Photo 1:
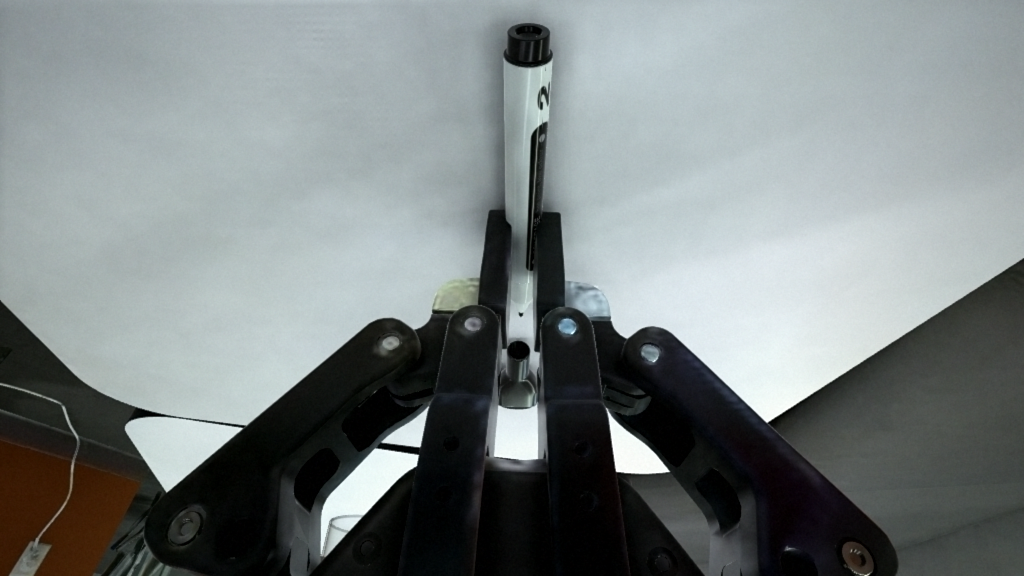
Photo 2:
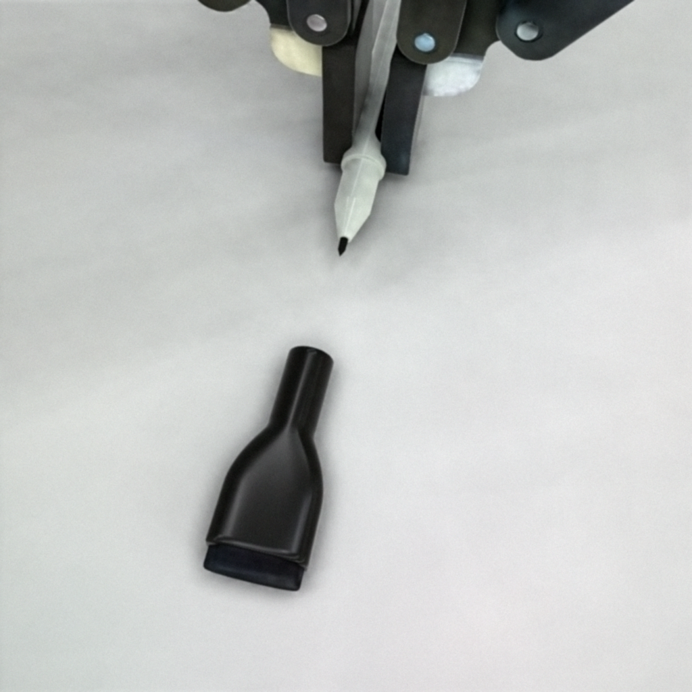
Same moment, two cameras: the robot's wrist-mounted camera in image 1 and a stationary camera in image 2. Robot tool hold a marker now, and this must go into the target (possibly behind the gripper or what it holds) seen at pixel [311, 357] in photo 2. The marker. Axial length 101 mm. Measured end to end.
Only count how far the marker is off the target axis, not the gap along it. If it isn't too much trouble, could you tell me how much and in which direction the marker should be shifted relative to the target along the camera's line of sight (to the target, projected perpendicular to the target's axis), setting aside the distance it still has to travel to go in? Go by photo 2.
2 mm away from the camera
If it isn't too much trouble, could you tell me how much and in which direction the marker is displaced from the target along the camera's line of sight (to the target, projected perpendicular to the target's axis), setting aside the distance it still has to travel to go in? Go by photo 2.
2 mm toward the camera
